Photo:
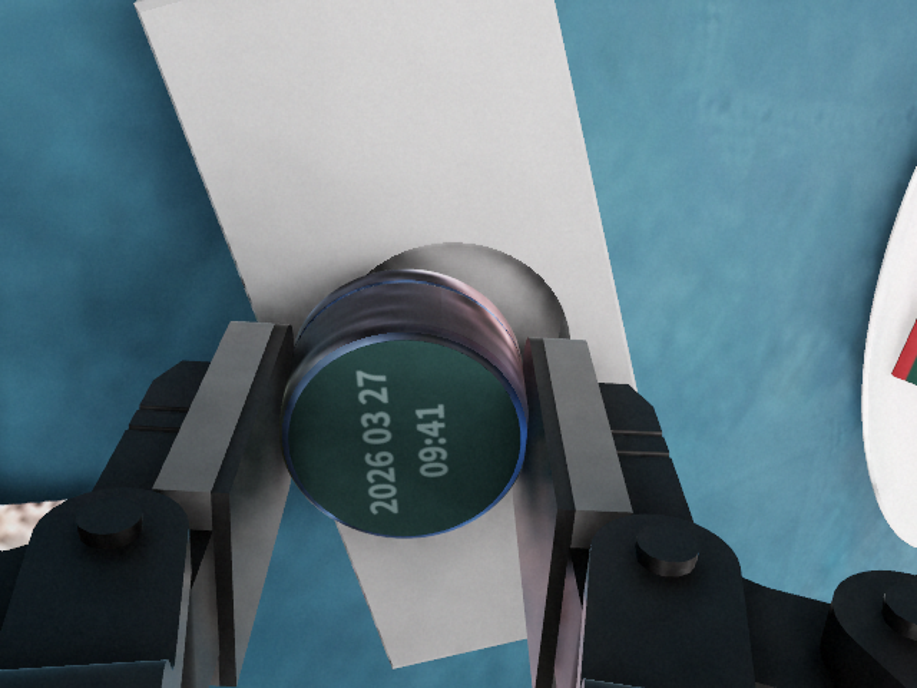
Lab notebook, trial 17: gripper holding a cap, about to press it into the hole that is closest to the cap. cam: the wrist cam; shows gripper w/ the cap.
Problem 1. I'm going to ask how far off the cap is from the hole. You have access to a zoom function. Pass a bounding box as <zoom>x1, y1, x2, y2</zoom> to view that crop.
<zoom>150, 138, 700, 688</zoom>
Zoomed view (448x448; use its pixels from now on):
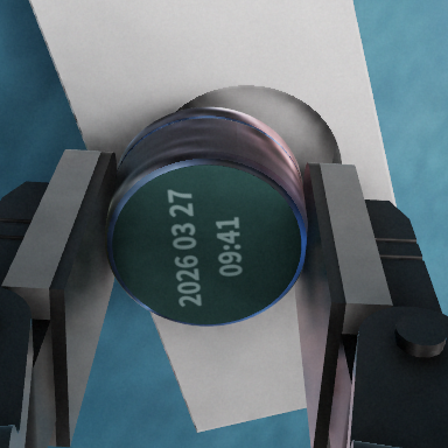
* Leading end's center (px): (208, 192)
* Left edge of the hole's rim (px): (147, 180)
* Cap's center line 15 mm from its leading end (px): (207, 246)
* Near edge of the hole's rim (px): (242, 85)
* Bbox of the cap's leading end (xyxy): [114, 106, 301, 270]
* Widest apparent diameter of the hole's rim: 195 px
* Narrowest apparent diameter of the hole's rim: 172 px
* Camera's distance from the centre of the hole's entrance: 13.6 cm
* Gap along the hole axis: 2.1 mm
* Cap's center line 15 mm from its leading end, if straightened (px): (208, 245)
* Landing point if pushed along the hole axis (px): (208, 185)
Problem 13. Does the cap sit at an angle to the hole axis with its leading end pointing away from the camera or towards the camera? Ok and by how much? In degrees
0°
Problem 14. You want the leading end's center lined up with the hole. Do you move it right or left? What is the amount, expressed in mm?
Right, 5.6 mm
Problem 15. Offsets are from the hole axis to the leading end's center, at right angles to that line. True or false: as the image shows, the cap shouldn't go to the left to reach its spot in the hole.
True
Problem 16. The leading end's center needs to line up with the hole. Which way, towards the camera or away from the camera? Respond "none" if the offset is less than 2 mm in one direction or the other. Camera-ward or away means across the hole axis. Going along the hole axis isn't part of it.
none
